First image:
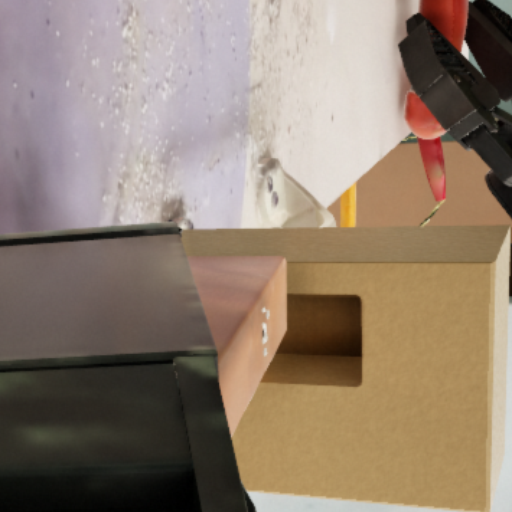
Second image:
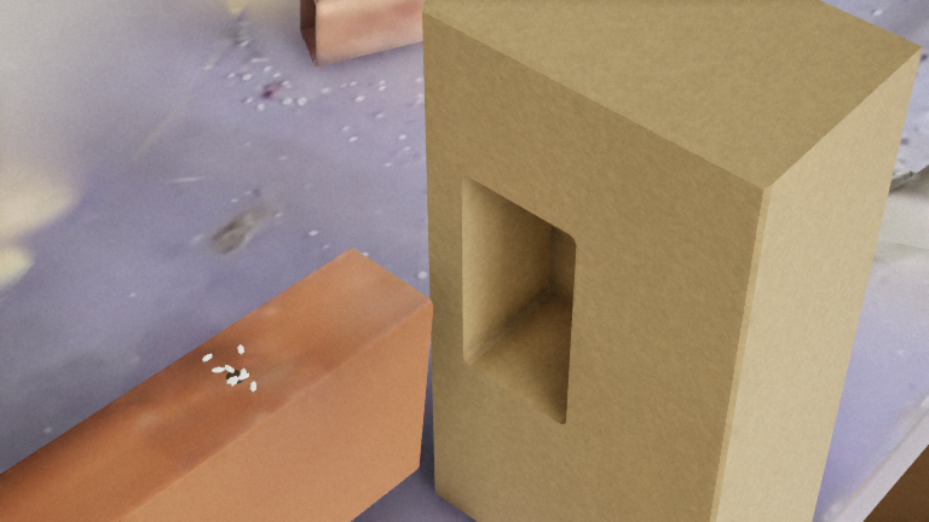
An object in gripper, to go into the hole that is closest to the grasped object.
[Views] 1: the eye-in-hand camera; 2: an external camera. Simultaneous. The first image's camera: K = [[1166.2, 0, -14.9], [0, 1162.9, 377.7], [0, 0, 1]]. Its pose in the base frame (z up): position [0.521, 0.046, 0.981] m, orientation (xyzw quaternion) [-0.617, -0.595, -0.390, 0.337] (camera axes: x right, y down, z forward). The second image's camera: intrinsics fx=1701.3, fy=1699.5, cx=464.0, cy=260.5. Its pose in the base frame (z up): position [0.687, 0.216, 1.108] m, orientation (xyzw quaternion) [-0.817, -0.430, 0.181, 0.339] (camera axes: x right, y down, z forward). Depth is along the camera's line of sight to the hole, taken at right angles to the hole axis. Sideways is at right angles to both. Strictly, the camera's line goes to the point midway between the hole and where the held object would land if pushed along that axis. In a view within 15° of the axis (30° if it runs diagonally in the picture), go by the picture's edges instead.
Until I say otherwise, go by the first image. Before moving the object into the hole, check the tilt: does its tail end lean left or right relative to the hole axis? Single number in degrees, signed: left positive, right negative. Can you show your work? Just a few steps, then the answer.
Leading end at (199, 295)
10 mm back along its center line: (190, 305)
If it were straight, that would be at (185, 306)
The difference has a component of 4.3 px right
At about 4.28 px/mm, that's 4.3 / 4.28 = 1.0 mm
Its tail end leans asin(1.0 / 10) = 6° that way, so its leading end points left
=> -6

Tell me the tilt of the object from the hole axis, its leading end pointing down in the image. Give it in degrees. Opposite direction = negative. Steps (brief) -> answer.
Leading end at (199, 295)
10 mm back along its center line: (190, 305)
If it were straight, that would be at (185, 306)
The difference has a component of 1.0 px up in the image
At about 4.21 px/mm, that's 1.0 / 4.21 = 0.2 mm
Its tail end leans asin(0.2 / 10) = 1° that way, so its leading end points down in the image
=> +1

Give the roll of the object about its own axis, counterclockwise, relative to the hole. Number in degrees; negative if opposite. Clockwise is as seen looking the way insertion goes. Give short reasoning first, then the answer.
Across its leading end, its midline runs from (116, 294) to (286, 295)
Matched to the hole, that would run from (116, 296) to (286, 293)
So it's rolled about 1° clockwise
=> -1

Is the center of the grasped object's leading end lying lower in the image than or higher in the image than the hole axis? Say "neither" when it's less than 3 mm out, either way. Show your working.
Leading end at (199, 295), hole at (268, 338)
Gap along the axis ≈ 15.6 mm
Pushed straight in, it lands at (218, 278)
Its miss has a component of 52.8 px up in the image
Scale that way ≈ 3.9 px/mm
Offset = 52.8 / 3.9 = 13.5 mm
=> Higher
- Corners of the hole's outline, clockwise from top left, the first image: (178, 292), (361, 294), (362, 387), (183, 378)
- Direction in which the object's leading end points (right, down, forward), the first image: [0.37, -0.31, 0.88]
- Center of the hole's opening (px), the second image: (515, 304)
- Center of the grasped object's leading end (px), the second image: (385, 362)
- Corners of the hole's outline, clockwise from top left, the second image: (461, 172), (576, 238), (565, 427), (463, 361)
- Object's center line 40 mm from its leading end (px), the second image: (205, 490)
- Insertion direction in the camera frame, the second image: [0.65, -0.54, 0.53]
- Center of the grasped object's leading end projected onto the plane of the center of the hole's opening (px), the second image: (446, 310)
